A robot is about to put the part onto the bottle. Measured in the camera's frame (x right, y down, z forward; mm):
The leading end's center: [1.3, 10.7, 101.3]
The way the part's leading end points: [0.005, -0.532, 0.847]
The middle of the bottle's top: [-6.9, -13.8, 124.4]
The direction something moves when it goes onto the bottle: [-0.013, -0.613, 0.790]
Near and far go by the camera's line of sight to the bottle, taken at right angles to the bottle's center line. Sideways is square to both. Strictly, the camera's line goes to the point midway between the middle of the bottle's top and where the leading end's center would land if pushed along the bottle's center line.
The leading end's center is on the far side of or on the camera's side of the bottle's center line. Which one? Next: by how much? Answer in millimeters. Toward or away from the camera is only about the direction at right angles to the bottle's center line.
far side, 5 mm
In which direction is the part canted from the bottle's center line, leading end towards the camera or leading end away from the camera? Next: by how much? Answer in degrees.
away, 6 deg
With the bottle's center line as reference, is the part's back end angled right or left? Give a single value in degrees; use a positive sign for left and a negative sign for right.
+1
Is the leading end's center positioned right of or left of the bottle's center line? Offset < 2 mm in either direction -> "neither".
right
